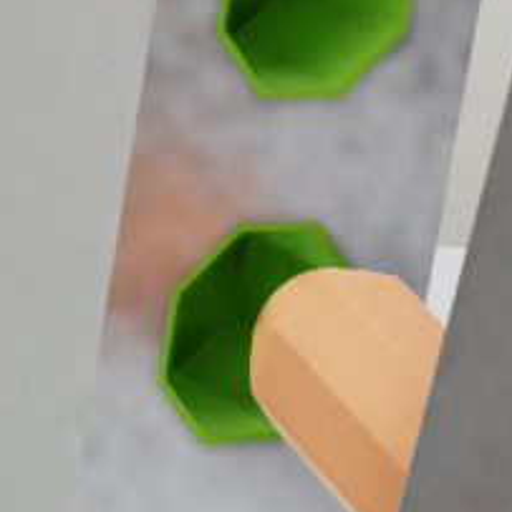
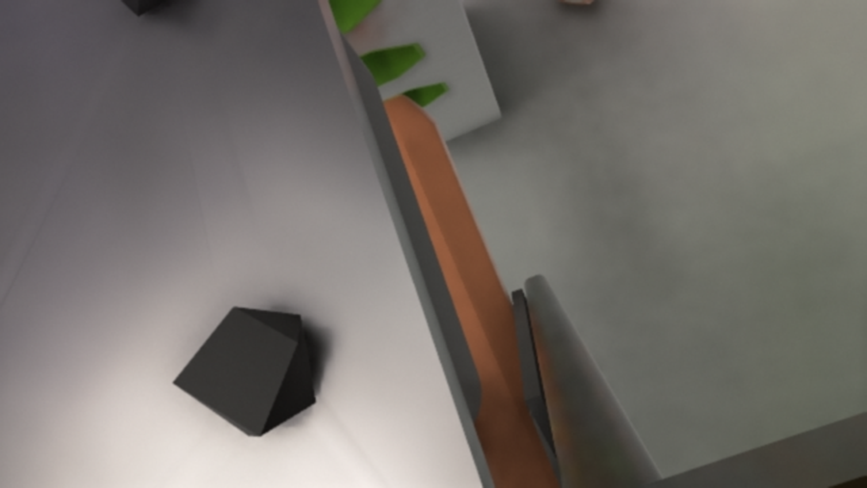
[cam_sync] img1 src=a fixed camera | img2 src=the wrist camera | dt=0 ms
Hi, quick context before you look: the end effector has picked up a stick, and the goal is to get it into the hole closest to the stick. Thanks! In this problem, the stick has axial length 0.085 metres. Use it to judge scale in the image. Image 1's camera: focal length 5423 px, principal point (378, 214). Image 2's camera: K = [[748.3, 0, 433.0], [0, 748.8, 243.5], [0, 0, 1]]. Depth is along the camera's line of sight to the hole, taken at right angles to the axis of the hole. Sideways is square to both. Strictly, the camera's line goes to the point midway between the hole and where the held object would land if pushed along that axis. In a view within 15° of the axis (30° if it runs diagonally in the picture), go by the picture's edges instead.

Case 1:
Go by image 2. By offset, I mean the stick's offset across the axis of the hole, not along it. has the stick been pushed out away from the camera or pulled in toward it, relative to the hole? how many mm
pulled in toward the camera, 4 mm
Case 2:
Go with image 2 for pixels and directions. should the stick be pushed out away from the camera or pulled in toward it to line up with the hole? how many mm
pushed out away from the camera, 4 mm
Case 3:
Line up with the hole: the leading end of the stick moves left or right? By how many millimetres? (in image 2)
0 mm
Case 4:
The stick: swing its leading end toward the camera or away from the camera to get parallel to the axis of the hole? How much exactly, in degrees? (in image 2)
away, 14°
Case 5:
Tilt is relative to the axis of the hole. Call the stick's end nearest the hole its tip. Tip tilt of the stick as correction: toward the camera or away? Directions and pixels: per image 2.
As correction, the tip should be tilted 14° away from the camera.
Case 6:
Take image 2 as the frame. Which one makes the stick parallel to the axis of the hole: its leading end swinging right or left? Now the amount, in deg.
right, 2°
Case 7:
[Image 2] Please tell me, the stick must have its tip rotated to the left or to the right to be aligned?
To the right.
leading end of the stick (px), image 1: (304, 317)
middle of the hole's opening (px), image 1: (260, 332)
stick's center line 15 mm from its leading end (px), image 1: (387, 408)
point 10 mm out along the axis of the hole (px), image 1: (321, 367)
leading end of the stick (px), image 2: (371, 106)
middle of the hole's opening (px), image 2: (361, 76)
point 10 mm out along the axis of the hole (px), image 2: (384, 131)
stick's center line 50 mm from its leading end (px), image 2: (486, 372)
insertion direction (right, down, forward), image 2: [-0.37, -0.93, 0.02]
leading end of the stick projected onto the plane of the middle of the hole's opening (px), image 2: (357, 71)
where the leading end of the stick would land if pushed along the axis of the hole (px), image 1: (267, 296)
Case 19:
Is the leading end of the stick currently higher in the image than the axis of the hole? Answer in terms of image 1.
yes
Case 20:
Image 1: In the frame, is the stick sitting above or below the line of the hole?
Above
